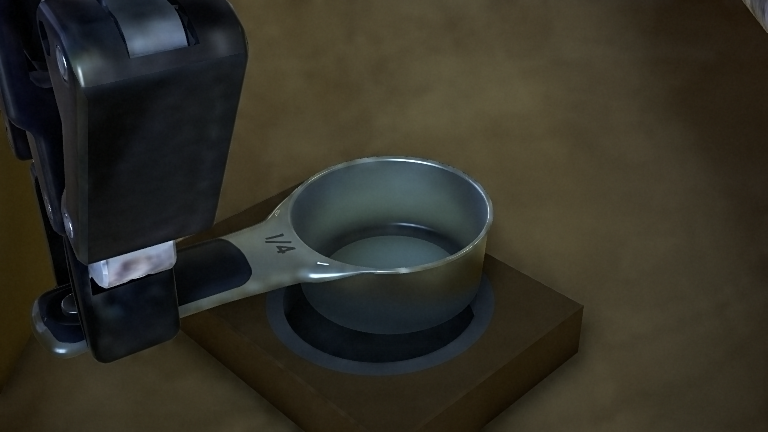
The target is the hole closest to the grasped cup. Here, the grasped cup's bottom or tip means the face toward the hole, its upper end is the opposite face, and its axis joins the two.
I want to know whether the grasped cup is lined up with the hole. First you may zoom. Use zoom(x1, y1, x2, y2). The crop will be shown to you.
zoom(240, 70, 590, 420)
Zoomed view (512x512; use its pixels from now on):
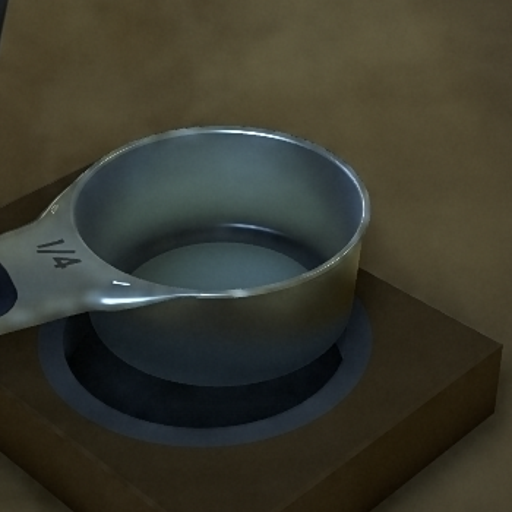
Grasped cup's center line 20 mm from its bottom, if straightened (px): (218, 224)
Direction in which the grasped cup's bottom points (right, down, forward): [0.02, 0.83, 0.56]
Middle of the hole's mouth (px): (204, 331)
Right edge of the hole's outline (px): (346, 328)
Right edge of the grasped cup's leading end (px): (349, 302)
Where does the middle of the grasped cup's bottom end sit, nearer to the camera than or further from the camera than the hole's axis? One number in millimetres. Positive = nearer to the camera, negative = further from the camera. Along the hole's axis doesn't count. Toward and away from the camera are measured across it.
-8
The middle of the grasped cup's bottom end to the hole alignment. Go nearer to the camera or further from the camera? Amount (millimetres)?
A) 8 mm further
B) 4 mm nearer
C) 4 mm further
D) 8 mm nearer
D
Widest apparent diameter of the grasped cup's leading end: 259 px
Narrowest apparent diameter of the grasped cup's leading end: 159 px
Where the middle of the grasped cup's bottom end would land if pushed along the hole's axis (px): (220, 305)
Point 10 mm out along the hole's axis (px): (203, 291)
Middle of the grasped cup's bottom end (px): (220, 305)
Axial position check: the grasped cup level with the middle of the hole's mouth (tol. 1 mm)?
Yes
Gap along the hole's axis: 0 mm
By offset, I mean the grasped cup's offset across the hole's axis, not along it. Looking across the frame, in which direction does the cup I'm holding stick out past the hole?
To the right.
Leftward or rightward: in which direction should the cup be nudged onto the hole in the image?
Leftward
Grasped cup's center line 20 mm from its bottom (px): (218, 225)
